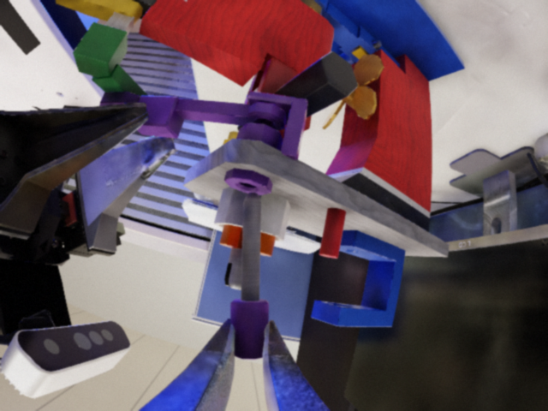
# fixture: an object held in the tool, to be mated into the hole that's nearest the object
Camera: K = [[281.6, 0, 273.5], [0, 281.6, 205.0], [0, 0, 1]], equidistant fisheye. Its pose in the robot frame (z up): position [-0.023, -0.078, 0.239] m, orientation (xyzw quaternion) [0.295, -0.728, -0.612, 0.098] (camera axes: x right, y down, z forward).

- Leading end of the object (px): (252, 193)
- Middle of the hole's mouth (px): (247, 187)
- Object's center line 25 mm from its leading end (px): (250, 257)
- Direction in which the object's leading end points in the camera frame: [0.01, -0.98, 0.21]
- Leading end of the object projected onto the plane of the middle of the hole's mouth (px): (254, 188)
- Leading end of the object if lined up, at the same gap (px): (245, 192)
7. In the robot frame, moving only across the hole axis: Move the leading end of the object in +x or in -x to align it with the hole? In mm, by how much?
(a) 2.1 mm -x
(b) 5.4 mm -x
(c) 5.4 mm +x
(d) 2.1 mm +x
d
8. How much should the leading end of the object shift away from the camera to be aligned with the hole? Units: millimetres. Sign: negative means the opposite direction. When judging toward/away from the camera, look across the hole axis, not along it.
0.9
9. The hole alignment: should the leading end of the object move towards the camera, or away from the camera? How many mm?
0.9 mm away
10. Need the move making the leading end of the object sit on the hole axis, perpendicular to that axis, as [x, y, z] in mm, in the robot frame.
[2.1, 2.0, 0.0]
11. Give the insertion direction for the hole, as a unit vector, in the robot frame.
[0.00, 0.00, -1.00]
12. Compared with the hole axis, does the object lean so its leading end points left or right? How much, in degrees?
11.8° left
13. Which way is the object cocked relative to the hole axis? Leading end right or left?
Left
